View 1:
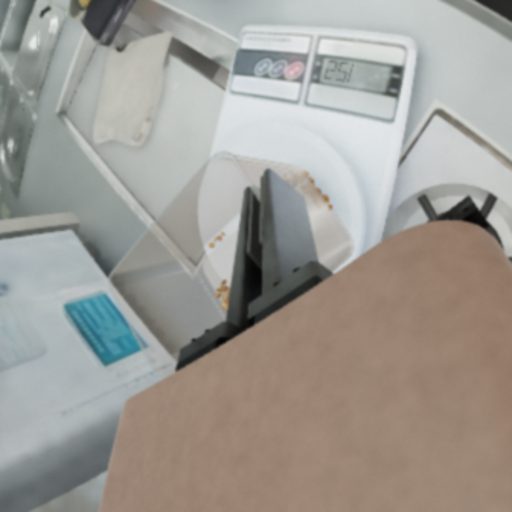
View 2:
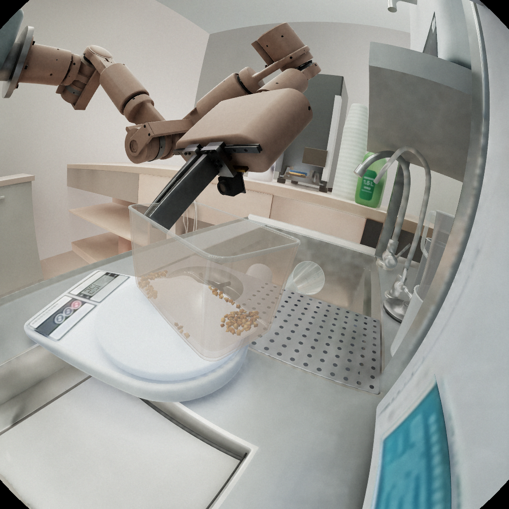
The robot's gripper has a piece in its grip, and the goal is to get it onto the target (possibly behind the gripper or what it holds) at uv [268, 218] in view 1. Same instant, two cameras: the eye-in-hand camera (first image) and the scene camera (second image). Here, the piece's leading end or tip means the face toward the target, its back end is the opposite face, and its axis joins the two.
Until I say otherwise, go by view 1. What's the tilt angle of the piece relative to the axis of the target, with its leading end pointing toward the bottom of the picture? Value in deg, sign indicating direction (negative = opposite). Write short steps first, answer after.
Leading end at [263, 255]
50 mm back along its center line: [219, 271]
If it were straight, that would be at [219, 270]
The difference has a component of 1.2 px toward the bottom of the picture
At about 1.64 px/mm, that's 1.2 / 1.64 = 0.7 mm
Its back end leans asin(0.7 / 50) = 1° that way, so its leading end points toward the top of the picture
Answer: -1
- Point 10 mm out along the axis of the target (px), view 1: [261, 220]
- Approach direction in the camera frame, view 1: [0.56, -0.11, 0.82]
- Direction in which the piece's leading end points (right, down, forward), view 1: [0.55, -0.12, 0.83]
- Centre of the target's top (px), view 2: [168, 313]
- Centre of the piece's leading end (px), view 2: [195, 305]
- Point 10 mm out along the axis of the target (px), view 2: [167, 305]
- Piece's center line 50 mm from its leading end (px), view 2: [198, 255]
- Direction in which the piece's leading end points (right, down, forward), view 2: [-0.16, 0.92, 0.35]
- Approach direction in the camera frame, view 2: [-0.15, 0.92, 0.36]
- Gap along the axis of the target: 10.2 mm
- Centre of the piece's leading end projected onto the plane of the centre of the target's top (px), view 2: [195, 314]
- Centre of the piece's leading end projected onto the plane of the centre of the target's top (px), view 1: [271, 253]
